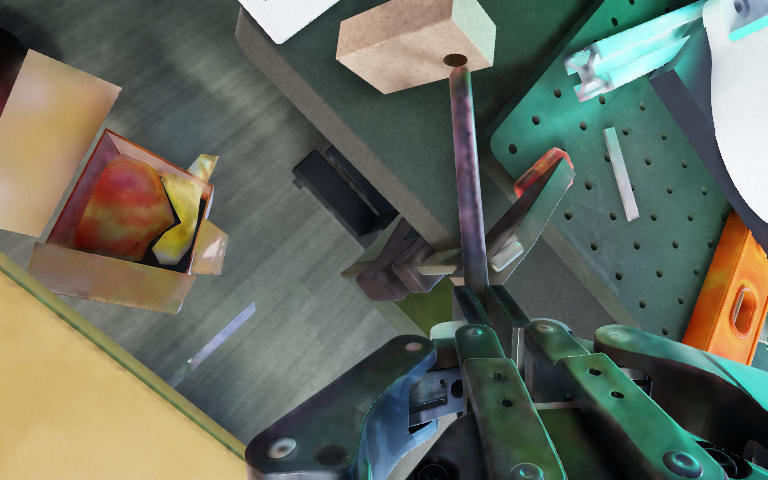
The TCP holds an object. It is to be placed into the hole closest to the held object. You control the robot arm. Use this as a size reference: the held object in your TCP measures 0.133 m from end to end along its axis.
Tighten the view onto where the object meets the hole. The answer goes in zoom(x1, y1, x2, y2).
zoom(410, 30, 510, 130)
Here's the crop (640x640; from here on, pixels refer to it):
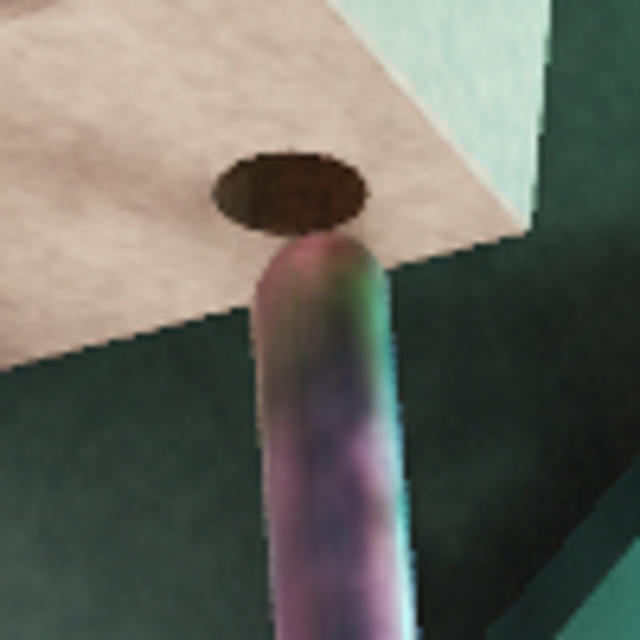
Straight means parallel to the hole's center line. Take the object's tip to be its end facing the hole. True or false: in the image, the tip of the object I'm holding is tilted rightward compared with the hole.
False
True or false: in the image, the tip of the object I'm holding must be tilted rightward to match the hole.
True
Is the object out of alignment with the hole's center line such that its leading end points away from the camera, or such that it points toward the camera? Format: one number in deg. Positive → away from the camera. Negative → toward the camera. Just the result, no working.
+4
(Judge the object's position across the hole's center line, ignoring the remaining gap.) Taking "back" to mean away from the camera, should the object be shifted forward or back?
forward
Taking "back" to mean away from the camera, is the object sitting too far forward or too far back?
too far back
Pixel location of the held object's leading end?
[317, 262]
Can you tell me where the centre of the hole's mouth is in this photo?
[290, 194]
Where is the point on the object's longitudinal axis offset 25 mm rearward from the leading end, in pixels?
[343, 593]
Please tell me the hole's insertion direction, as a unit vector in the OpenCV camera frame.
[0.12, -0.98, 0.15]
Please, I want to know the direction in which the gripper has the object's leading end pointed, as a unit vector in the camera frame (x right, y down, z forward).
[-0.03, -0.97, 0.23]
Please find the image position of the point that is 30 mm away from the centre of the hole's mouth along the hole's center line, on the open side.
[248, 613]
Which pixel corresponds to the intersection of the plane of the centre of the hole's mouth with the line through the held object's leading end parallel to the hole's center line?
[320, 231]
